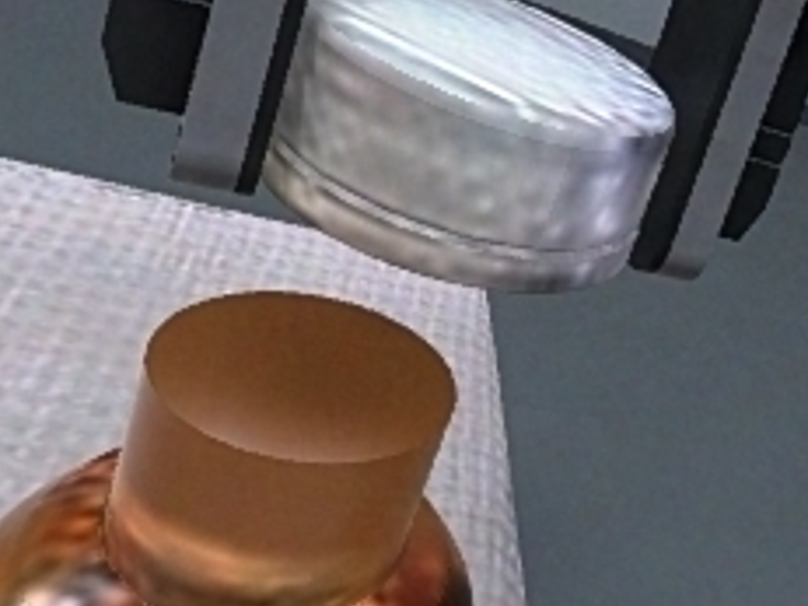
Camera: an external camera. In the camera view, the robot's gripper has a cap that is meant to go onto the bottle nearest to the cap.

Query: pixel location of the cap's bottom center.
(456, 194)

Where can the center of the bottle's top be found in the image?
(313, 370)

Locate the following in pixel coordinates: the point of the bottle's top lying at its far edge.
(343, 299)

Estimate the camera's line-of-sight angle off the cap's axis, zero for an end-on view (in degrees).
65 deg

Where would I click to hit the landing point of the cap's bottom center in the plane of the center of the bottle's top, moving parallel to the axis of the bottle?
(374, 404)

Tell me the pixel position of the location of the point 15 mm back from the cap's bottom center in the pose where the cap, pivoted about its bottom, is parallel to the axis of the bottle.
(500, 78)

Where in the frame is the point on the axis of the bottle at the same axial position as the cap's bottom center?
(389, 157)

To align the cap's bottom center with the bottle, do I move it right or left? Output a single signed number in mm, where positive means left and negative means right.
7.8

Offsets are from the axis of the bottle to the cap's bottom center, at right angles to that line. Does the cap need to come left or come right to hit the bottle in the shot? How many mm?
Left, 7.8 mm

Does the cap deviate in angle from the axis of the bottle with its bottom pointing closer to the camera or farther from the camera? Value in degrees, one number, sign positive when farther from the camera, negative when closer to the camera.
0

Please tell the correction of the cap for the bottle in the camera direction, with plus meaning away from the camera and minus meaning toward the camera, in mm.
+4.1 mm

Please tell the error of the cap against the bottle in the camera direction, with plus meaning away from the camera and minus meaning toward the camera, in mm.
-4.1 mm
